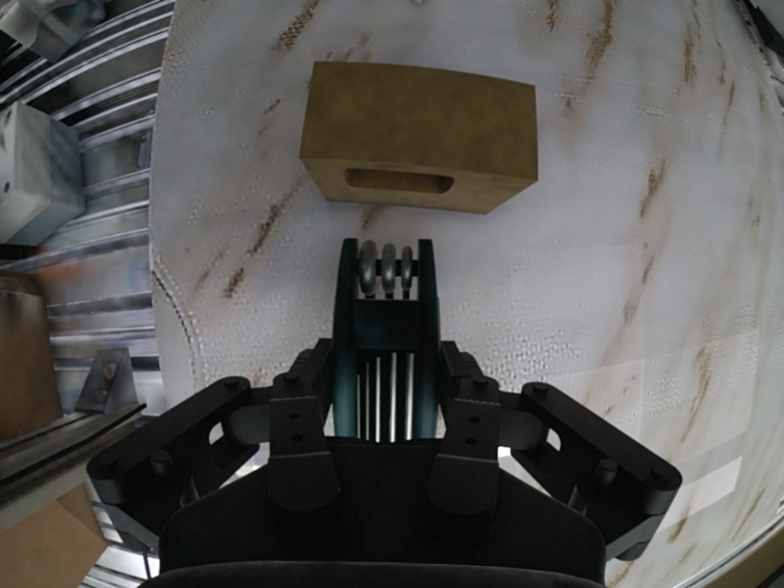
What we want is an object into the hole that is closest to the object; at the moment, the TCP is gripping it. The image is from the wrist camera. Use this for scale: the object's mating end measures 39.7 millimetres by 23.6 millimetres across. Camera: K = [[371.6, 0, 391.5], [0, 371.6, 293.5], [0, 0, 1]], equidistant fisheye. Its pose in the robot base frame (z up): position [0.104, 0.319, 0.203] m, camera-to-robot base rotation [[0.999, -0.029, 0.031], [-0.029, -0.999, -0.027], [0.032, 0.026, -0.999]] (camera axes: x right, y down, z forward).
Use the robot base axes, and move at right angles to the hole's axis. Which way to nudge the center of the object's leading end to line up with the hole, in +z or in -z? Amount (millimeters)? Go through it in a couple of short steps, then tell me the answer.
Move right ≈ 2.4 mm, along [0.99, -0.10, 0.02]
Move away from the camera ≈ 9.3 mm, along [0.02, 0.00, -1.00]
z: 2.4 × 0.02 + 9.3 × -1.0 = -9.3 mm
Answer: 9.3 mm -z

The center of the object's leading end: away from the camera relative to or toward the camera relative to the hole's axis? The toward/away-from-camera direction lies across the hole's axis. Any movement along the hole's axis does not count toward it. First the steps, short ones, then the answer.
Leading end at [388, 238], hole at [398, 181]
Gap along the axis ≈ 25.9 mm
Pushed straight in, it lands at [392, 174]
Its miss has a component of 6.3 px toward the camera
Scale that way ≈ 0.68 px/mm
Offset = 6.3 / 0.68 = 9.3 mm
Answer: Toward

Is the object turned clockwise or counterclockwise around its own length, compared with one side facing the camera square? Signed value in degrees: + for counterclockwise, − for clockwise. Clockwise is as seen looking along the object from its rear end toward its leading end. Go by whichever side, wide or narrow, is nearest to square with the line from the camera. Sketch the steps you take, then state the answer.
Across its leading end, its midline runs from [344, 238] to [432, 239]
Square to the camera, that would run from [343, 238] to [432, 239]
So it's rolled about 2° counterclockwise
Answer: 2

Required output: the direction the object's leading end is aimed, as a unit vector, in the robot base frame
[0.05, 1.00, 0.01]

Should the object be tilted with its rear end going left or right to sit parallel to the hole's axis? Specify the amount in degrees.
3 degrees left

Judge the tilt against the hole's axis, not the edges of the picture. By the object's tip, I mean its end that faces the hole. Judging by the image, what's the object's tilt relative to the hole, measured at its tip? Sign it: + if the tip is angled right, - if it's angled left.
-3°

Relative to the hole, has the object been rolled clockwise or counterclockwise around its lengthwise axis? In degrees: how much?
3 degrees counterclockwise

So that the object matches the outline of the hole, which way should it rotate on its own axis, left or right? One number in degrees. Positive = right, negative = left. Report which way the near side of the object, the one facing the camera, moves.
3

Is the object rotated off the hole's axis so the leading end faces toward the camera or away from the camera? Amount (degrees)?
0 degrees

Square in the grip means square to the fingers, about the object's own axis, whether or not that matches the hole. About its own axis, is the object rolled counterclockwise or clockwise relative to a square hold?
Counterclockwise

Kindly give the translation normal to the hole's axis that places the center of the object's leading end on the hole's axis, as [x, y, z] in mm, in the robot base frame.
[2.6, -0.3, -9.3]

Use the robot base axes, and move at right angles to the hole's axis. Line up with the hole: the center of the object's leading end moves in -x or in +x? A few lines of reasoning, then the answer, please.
Move right ≈ 2.4 mm, along [0.99, -0.10, 0.02]
Move away from the camera ≈ 9.3 mm, along [0.02, 0.00, -1.00]
x: 2.4 × 0.99 + 9.3 × 0.02 = 2.6 mm
Answer: +x
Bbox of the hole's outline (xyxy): [340, 167, 458, 194]
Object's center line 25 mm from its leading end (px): [386, 302]
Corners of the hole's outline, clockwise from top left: [340, 167], [458, 177], [445, 194], [347, 186]
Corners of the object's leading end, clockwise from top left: [341, 236], [433, 237], [431, 240], [346, 239]
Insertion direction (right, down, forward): [0.07, -1.00, -0.02]
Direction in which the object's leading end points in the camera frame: [0.02, -1.00, -0.03]
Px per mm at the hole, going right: 2.4
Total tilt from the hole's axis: 3 degrees
